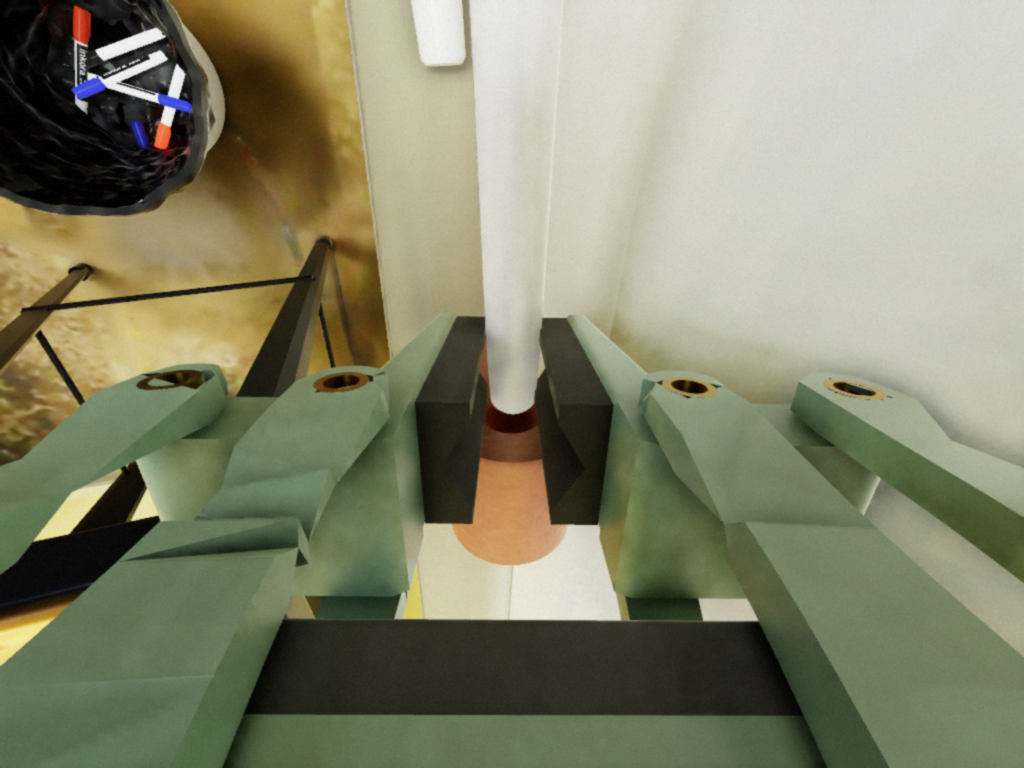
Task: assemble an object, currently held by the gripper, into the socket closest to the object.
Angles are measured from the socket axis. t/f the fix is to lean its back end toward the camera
false
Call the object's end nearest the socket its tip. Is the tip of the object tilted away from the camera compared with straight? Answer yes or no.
yes
